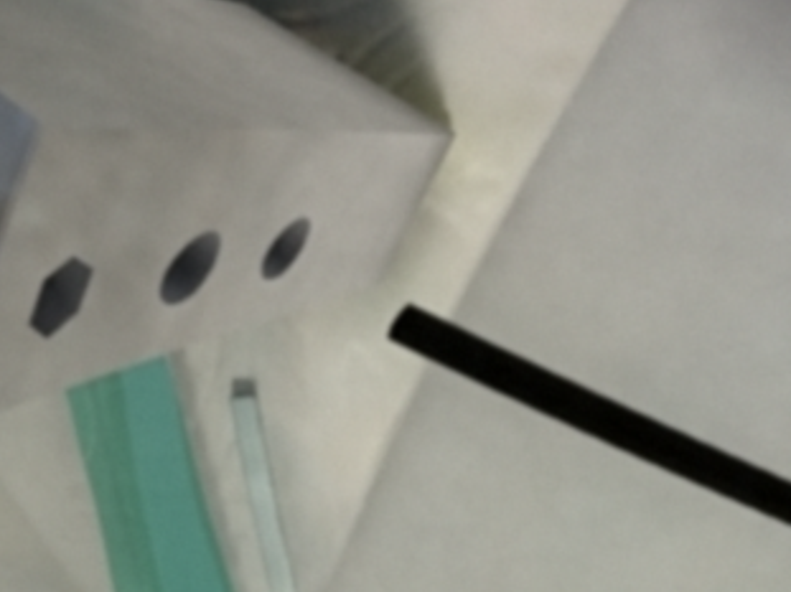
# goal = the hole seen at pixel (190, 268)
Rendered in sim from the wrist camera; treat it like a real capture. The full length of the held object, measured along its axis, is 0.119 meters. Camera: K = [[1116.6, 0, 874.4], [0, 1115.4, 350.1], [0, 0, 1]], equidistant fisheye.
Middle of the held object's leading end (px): [399, 321]
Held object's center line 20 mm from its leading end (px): [598, 416]
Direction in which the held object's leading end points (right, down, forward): [-0.89, -0.42, -0.15]
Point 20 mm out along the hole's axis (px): [352, 377]
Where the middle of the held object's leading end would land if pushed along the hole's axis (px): [216, 201]
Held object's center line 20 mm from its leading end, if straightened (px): [587, 437]
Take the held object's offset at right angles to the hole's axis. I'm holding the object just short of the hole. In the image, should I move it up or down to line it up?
down
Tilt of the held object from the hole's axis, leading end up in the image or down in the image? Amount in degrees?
6 degrees down
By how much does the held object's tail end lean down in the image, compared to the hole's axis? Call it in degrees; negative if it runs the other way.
-6
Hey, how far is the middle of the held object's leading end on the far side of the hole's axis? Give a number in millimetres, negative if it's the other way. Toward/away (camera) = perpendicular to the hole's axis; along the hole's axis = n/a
-3.0
